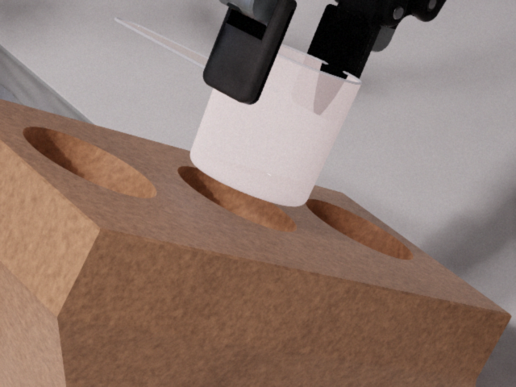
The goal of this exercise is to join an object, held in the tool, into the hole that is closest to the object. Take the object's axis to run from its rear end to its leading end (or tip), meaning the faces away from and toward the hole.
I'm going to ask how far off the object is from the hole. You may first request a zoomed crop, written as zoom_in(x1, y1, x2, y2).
zoom_in(120, 30, 400, 310)
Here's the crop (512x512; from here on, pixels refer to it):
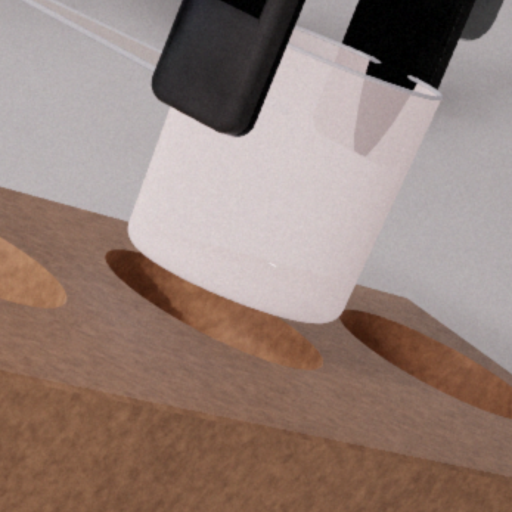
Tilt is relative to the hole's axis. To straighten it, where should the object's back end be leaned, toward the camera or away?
It should be leaned toward the camera.
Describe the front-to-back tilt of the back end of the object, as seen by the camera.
Leaning away from the camera
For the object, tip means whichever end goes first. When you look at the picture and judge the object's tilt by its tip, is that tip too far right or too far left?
The tip is too far right.
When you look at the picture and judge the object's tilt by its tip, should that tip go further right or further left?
The tip should go further left.
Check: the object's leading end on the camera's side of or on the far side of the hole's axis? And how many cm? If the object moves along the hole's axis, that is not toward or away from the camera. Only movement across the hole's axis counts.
Far side, 0.03 cm
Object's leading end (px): (230, 281)
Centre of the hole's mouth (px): (214, 308)
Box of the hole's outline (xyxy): [105, 249, 323, 369]
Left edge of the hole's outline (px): (106, 253)
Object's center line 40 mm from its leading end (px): (309, 87)
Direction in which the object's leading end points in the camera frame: [-0.38, 0.91, 0.17]
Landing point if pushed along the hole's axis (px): (215, 309)
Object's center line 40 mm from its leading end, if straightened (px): (325, 95)
